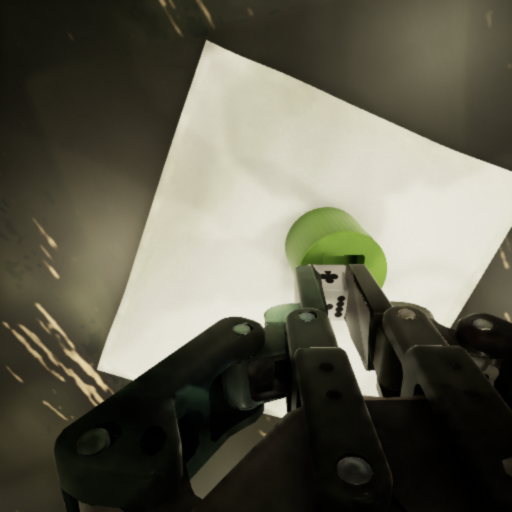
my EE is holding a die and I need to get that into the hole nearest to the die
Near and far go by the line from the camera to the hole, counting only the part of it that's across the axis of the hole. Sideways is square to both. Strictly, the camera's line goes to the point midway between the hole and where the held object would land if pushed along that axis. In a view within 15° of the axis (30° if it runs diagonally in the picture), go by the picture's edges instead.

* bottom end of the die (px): (323, 279)
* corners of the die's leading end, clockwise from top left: (305, 263), (345, 263), (340, 293), (302, 293)
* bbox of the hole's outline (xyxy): [320, 254, 365, 295]
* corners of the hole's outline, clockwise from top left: (323, 256), (365, 254), (361, 293), (320, 295)
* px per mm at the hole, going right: 2.5
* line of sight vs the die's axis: 42 deg
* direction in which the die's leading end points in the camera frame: [-0.02, -0.62, 0.79]
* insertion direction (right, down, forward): [-0.09, -0.39, 0.92]
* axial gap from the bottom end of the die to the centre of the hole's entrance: 2.9 mm
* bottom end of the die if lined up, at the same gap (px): (344, 278)
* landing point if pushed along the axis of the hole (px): (321, 275)
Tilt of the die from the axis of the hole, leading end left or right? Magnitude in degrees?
11 deg right
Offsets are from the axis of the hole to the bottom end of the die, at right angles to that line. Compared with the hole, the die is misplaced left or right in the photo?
Left
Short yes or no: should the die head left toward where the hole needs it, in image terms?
No
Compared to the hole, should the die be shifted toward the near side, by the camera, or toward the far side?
Toward the far side, 4.4 mm.
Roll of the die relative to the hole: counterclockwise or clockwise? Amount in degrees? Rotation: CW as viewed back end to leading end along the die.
1 deg clockwise
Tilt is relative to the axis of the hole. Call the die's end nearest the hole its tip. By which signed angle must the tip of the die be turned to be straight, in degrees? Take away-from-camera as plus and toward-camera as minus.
+11°
